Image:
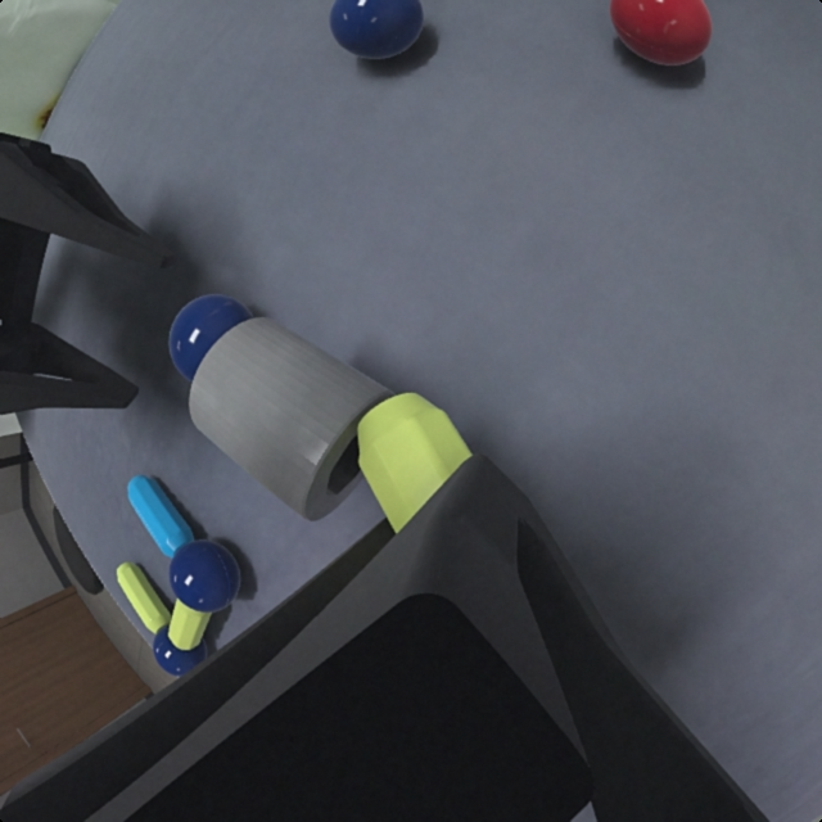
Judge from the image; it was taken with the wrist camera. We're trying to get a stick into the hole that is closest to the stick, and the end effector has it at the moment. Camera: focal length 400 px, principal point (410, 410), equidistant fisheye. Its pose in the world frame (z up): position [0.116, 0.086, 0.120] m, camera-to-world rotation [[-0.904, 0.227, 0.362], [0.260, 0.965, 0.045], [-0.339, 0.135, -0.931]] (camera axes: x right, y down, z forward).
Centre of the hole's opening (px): (354, 459)
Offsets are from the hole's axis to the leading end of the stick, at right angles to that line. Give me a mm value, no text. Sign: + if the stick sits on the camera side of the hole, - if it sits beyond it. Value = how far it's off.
10.9
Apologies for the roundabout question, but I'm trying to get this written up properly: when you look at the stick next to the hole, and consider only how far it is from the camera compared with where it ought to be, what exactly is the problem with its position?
It's too close to the camera
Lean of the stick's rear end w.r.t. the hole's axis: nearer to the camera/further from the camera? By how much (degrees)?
7 deg nearer
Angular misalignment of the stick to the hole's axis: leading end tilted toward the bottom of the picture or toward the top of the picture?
Up
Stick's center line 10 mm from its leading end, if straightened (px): (432, 441)
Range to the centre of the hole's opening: 8.8 cm
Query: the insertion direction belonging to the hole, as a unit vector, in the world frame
[0.71, -0.70, 0.00]
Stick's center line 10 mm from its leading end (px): (414, 457)
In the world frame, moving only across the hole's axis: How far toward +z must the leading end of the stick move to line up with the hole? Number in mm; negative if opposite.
-5.3
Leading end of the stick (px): (388, 413)
